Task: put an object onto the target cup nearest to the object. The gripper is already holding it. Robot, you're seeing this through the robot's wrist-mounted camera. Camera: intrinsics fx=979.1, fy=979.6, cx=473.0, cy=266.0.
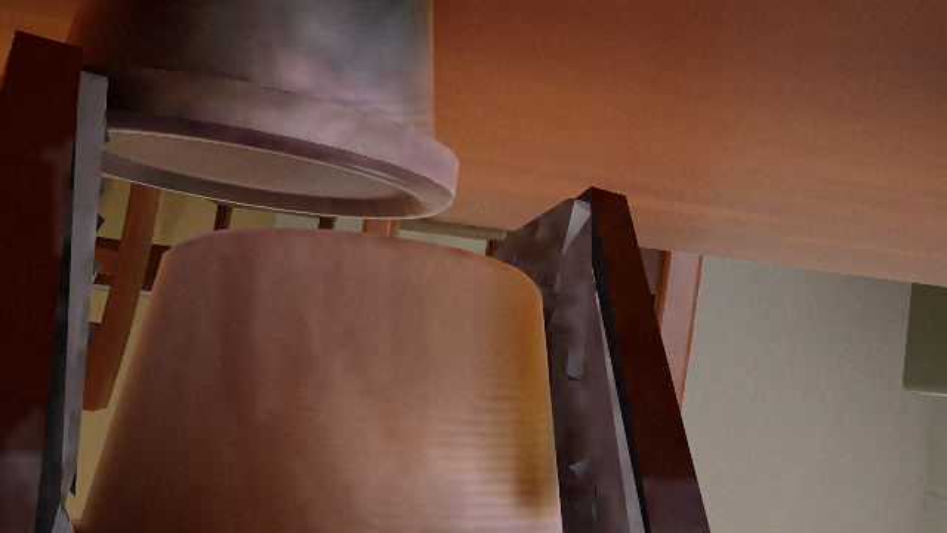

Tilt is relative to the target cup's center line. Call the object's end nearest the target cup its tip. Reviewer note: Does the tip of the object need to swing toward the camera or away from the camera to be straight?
The tip needs to swing 7° toward the camera.
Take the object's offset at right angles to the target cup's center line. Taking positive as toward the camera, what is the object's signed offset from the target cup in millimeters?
+16.5 mm
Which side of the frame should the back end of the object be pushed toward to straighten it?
Left
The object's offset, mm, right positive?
11.0 mm
